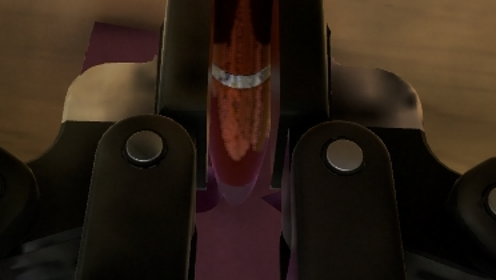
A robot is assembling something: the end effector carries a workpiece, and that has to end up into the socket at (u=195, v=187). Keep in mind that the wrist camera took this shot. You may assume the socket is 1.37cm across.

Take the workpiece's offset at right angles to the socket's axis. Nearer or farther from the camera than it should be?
nearer

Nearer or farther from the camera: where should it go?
farther

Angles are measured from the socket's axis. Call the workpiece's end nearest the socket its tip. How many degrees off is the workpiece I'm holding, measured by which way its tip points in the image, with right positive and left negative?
6°

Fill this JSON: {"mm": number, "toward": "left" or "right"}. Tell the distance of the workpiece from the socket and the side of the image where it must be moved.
{"mm": 10, "toward": "left"}

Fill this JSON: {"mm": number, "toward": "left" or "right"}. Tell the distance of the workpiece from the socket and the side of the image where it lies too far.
{"mm": 10, "toward": "right"}
